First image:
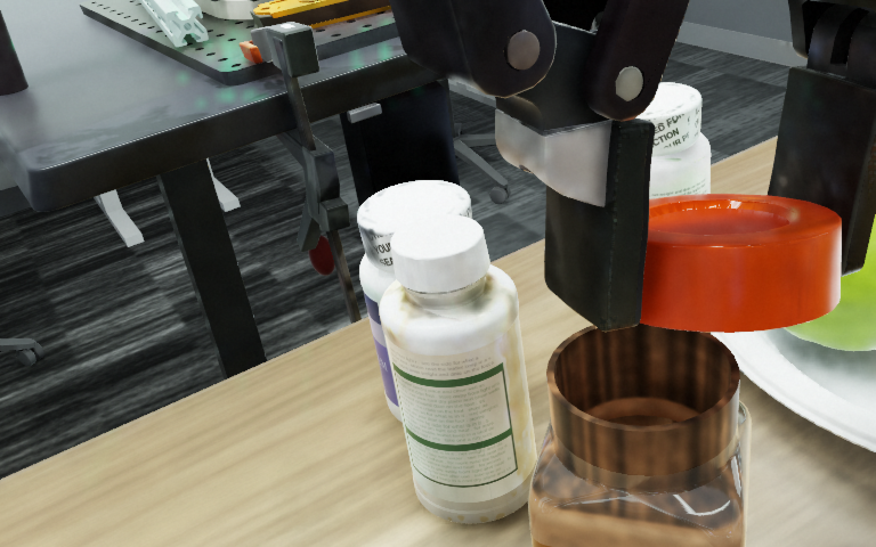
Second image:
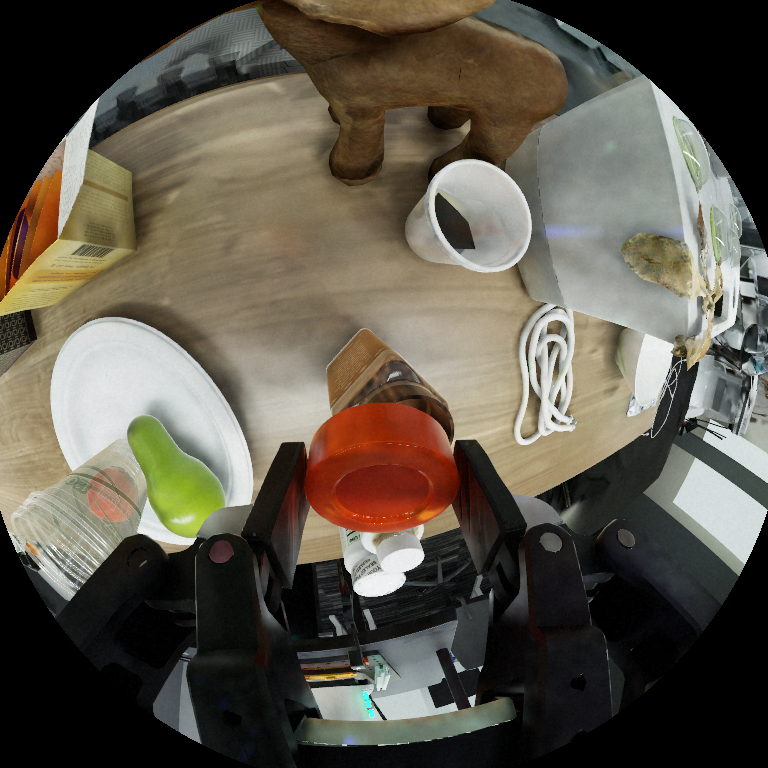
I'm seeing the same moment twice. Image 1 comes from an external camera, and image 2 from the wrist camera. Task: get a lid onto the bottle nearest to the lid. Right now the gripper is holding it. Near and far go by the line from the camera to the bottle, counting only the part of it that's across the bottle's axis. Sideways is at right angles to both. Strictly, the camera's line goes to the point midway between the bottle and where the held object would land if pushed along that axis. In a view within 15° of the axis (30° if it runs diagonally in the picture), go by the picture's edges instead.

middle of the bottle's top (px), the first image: [640, 369]
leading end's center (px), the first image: [712, 293]
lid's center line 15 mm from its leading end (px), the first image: [713, 217]
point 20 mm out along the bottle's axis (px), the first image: [637, 284]
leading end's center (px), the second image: [380, 459]
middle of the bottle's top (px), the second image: [409, 441]
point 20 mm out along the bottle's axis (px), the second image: [428, 472]
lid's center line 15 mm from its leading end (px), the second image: [383, 497]
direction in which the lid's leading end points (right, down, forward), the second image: [-0.06, -0.52, 0.85]
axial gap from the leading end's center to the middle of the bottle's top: 14.3 mm
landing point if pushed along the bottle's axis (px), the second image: [371, 436]
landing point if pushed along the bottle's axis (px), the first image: [711, 352]
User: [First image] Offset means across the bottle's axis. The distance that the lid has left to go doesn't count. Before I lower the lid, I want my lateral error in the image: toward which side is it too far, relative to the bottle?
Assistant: The right.
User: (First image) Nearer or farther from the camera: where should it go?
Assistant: nearer
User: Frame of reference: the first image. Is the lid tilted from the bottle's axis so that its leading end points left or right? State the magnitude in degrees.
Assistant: 0 degrees
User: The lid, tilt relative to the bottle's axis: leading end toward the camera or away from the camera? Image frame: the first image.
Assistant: toward
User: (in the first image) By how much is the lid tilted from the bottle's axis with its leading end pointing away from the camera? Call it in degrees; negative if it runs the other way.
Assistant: -15
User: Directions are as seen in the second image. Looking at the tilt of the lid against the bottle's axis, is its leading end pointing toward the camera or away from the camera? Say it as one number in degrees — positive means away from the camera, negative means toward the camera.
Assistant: -7
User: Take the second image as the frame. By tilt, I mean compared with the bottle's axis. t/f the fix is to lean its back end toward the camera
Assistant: true
